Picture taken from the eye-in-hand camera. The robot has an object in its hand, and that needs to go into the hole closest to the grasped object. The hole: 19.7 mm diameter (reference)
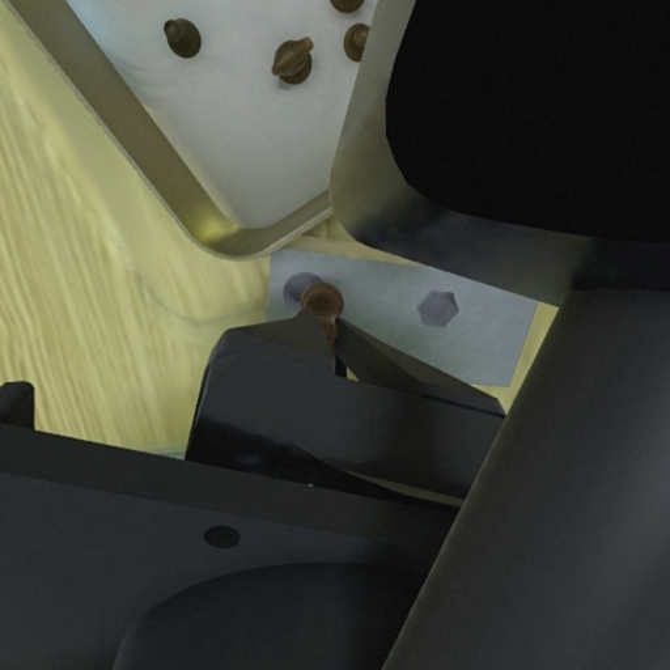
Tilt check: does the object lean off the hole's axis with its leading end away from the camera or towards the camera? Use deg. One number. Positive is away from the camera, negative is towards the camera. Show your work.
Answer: Leading end at (322, 300)
10 mm back along its center line: (322, 314)
If it were straight, that would be at (322, 310)
The difference has a component of 3.8 px away from the camera
At about 2.72 px/mm, that's 3.8 / 2.72 = 1.4 mm
Its rear end leans asin(1.4 / 10) = 8° that way, so its leading end points towards the camera
So: -8
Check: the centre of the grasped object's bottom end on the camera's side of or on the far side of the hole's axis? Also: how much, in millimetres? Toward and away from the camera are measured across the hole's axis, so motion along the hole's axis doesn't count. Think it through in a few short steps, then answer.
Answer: Leading end at (322, 300), hole at (305, 293)
Gap along the axis ≈ 34.6 mm
Pushed straight in, it lands at (321, 273)
Its miss has a component of 20.5 px towards the camera
Scale that way ≈ 2.19 px/mm
Offset = 20.5 / 2.19 = 9.4 mm
So: camera's side, 9.4 mm
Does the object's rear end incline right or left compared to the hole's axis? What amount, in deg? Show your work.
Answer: Leading end at (322, 300)
10 mm back along its center line: (322, 314)
If it were straight, that would be at (322, 310)
The difference has a component of 0.2 px left
At about 2.92 px/mm, that's 0.2 / 2.92 = 0.1 mm
Its rear end leans asin(0.1 / 10) = 1° that way, so its leading end points right
So: left, 1°
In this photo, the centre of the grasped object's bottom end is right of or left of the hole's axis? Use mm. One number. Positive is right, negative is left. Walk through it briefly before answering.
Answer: Leading end at (322, 300), hole at (305, 293)
Gap along the axis ≈ 34.6 mm
Pushed straight in, it lands at (321, 273)
Its miss has a component of 15.7 px right
Scale that way ≈ 2.29 px/mm
Offset = 15.7 / 2.29 = 6.9 mm
So: 6.9
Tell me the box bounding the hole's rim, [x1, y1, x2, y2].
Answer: [283, 272, 327, 314]
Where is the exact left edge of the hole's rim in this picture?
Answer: (282, 293)
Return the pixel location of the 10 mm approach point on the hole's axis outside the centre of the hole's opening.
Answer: (304, 301)
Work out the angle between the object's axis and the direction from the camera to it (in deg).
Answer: 28°
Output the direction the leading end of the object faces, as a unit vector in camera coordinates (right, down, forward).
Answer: [-0.02, -0.53, 0.84]
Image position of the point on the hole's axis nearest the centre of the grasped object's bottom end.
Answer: (303, 324)
